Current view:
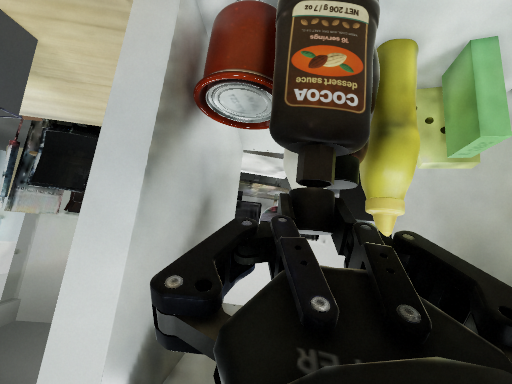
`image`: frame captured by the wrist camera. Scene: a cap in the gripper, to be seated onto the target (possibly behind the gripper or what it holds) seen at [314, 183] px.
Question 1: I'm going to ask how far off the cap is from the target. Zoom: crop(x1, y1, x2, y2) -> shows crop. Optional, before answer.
crop(270, 160, 370, 260)
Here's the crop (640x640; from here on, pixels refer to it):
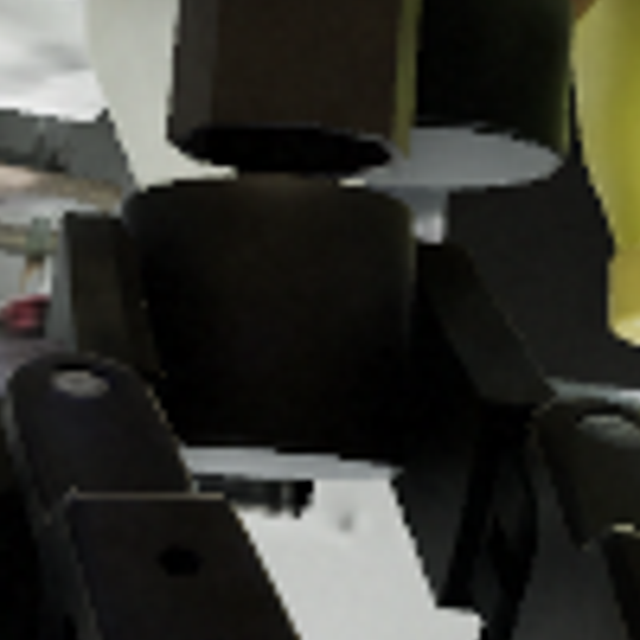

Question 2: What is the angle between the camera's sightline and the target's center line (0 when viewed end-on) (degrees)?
76

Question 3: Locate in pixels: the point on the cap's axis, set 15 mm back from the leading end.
[258, 352]

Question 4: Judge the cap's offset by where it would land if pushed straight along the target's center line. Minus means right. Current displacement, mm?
1.7 mm

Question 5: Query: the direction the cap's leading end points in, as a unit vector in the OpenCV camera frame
[0.09, -0.97, 0.24]

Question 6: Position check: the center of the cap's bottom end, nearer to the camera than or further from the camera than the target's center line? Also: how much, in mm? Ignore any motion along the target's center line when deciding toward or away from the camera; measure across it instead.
Can't tell exactly from this view: somewhere between 1.0 mm nearer and 11.0 mm further. A closer look or another angle would help.

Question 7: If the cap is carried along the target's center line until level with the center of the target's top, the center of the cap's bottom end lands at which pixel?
[268, 152]

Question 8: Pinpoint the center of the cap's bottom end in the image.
[264, 211]

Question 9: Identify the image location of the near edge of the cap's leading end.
[266, 172]
